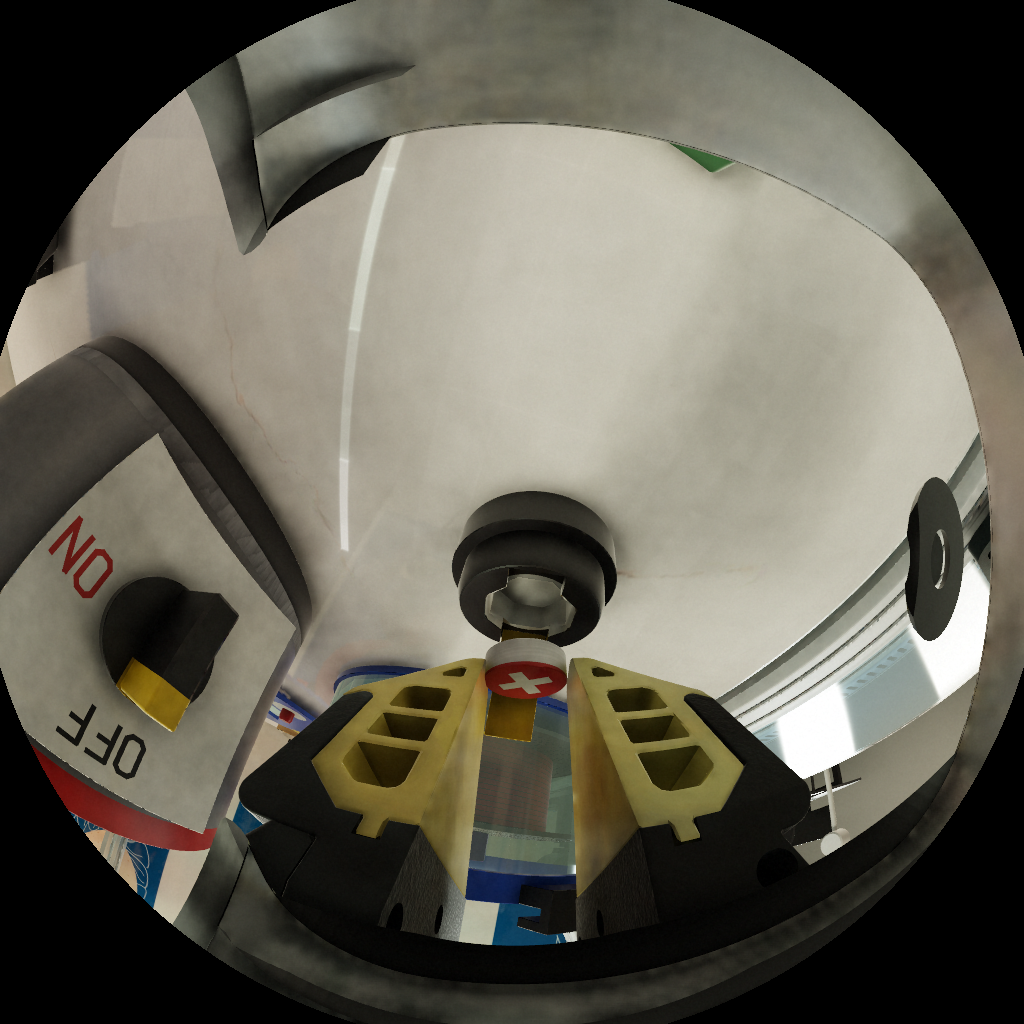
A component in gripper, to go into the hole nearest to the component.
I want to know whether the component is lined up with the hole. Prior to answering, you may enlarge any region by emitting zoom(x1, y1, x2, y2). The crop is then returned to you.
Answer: zoom(430, 500, 630, 700)
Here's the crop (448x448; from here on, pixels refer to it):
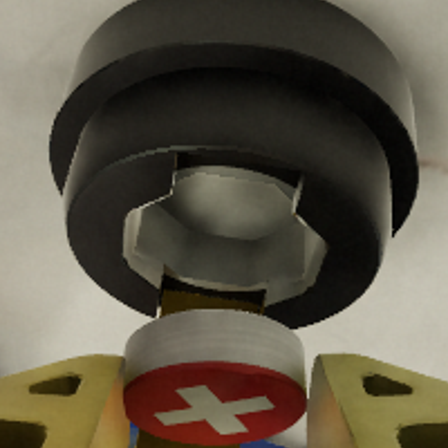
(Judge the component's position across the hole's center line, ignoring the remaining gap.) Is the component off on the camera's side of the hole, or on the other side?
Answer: the other side
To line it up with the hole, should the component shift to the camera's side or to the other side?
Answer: the camera's side
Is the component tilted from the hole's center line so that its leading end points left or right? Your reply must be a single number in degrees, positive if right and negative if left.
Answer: -6.0
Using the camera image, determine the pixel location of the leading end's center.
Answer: [214, 353]
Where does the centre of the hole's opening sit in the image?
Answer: [223, 247]
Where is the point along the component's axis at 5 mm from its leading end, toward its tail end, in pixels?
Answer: [213, 389]
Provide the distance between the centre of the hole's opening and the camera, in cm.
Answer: 10.7 cm
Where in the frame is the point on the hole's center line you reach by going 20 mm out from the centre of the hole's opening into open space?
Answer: [204, 385]
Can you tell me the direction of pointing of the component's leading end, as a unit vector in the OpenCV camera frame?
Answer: [0.03, -0.62, 0.78]
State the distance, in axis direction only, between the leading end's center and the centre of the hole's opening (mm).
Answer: 12.9
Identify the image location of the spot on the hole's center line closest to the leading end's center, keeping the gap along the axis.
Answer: [211, 333]
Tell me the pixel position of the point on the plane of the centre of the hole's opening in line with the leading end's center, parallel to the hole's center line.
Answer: [225, 269]
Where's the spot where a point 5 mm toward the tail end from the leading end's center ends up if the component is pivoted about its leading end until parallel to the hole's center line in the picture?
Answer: [209, 389]
